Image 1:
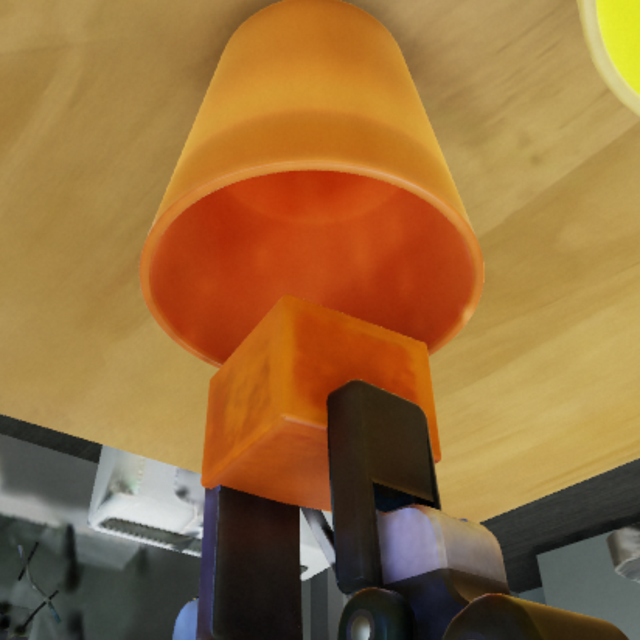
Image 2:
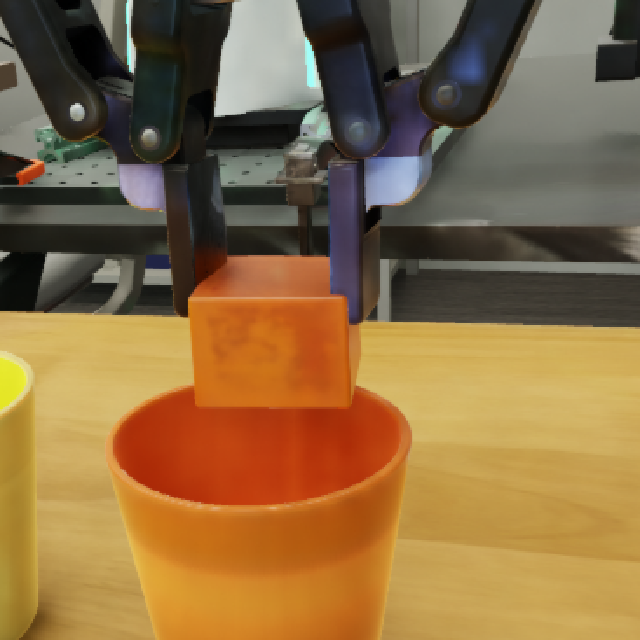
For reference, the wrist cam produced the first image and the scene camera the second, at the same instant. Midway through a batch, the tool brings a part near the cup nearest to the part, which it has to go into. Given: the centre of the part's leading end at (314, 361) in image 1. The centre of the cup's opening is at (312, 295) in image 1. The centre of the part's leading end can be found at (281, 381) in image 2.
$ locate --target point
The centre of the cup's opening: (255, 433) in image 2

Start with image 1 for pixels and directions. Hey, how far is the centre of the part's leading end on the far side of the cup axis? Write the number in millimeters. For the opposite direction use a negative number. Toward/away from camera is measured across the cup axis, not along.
8
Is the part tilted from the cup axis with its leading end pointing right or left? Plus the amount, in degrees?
Left, 1 degree
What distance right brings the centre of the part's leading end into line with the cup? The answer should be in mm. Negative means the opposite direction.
0
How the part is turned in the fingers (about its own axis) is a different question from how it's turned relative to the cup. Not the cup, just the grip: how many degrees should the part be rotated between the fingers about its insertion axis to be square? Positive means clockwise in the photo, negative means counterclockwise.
10°
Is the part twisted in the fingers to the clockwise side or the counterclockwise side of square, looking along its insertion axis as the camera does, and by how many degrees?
the counterclockwise side, 10 degrees
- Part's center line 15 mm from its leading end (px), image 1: (316, 419)
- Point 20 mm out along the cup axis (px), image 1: (312, 368)
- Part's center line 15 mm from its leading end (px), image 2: (279, 324)
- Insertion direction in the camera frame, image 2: [0.11, 0.92, 0.38]
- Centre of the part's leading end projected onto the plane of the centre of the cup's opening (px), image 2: (284, 425)
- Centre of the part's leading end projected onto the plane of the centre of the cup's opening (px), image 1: (314, 318)
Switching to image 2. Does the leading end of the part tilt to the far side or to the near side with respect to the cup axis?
Near side
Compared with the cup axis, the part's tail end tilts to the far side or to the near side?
Far side
